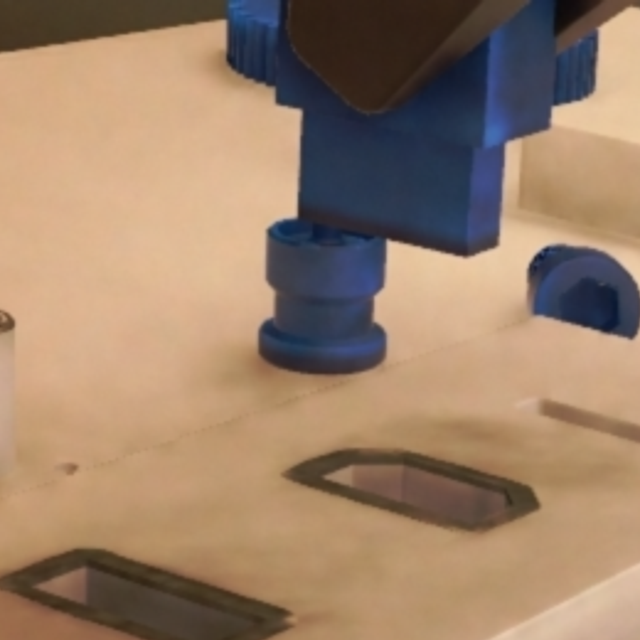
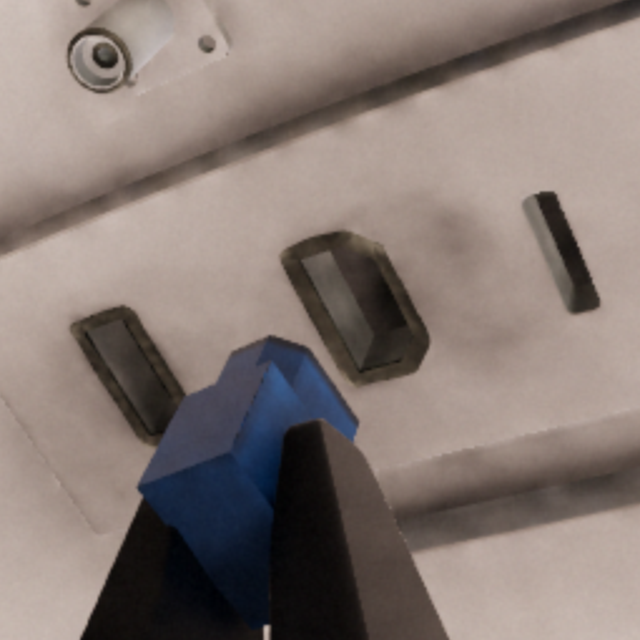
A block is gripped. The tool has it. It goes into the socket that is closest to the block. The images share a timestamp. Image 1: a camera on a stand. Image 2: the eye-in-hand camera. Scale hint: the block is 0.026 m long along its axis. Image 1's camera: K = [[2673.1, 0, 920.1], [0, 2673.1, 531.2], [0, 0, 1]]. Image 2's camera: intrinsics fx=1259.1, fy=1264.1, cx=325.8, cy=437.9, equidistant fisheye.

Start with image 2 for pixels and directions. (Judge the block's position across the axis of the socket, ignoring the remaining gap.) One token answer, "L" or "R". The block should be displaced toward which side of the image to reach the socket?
R
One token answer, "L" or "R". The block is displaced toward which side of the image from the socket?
L
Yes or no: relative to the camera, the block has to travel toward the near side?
No
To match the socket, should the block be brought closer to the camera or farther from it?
Farther
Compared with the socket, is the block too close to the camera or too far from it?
Too close
